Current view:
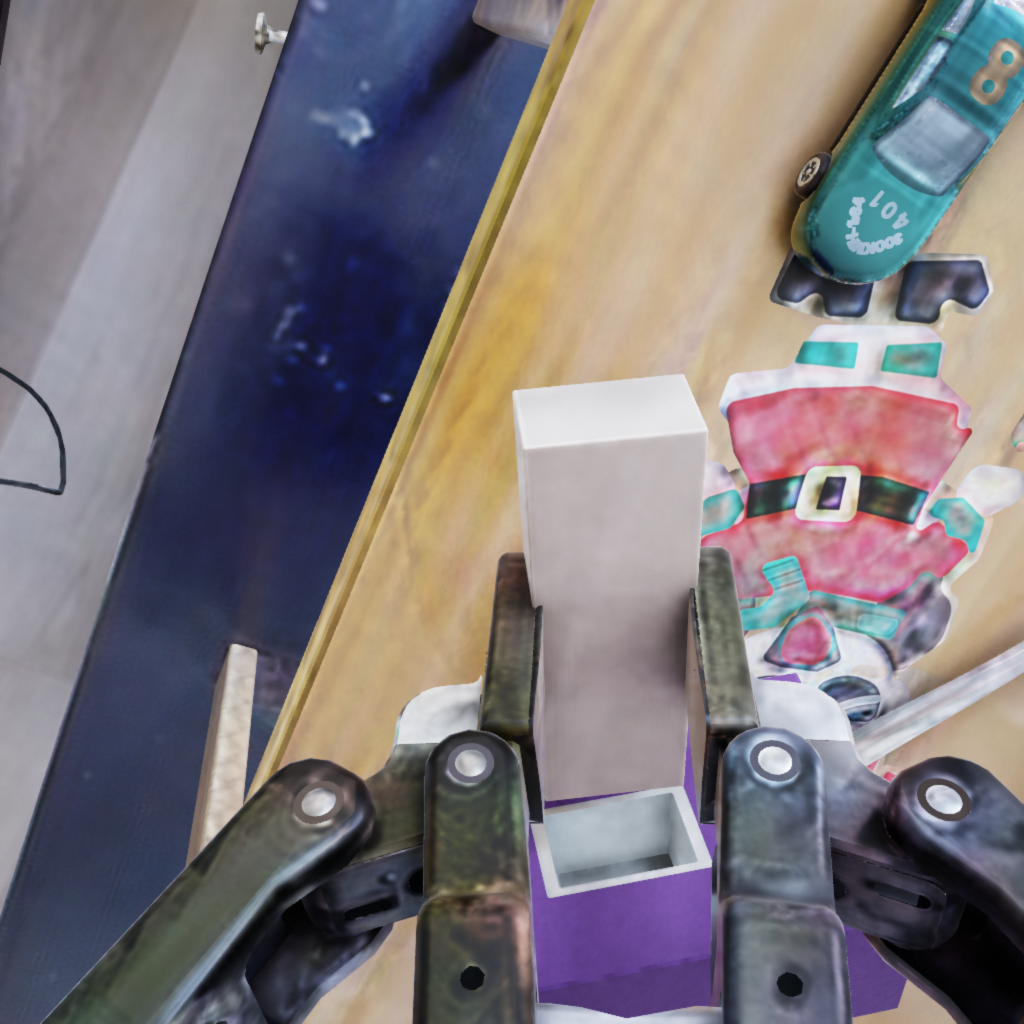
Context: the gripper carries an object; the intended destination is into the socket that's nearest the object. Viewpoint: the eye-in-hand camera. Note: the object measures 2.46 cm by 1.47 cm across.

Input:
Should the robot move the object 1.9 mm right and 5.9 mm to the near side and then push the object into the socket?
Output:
No. Roll the object 5 degrees counterclockwise, as seen from its rear end. Then make that move, and slide it straight in.
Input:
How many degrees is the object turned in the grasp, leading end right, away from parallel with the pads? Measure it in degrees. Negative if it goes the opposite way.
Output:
0
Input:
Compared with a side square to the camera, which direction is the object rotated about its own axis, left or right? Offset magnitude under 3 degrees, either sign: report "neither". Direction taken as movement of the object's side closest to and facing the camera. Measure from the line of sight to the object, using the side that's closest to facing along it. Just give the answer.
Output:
Right
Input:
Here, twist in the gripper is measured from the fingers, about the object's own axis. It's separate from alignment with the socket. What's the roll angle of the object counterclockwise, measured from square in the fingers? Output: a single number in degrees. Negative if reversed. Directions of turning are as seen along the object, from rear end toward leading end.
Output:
8
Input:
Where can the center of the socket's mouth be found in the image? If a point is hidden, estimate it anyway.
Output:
[618, 838]
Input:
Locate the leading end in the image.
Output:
[607, 760]
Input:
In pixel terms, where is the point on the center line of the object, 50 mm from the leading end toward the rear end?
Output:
[607, 549]
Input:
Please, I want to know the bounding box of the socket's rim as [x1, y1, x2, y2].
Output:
[541, 792, 698, 888]
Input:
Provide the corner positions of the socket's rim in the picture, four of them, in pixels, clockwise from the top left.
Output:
[541, 816], [672, 792], [698, 861], [559, 888]
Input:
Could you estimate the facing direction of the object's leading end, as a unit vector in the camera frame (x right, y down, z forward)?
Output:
[0.06, 0.78, 0.62]
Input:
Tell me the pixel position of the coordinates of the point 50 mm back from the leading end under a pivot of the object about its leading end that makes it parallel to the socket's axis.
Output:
[607, 545]
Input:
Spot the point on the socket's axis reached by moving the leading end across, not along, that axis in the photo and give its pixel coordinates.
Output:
[618, 788]
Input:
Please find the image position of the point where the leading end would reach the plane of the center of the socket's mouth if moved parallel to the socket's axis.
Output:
[607, 811]
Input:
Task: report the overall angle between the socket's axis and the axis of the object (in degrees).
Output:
1 degree
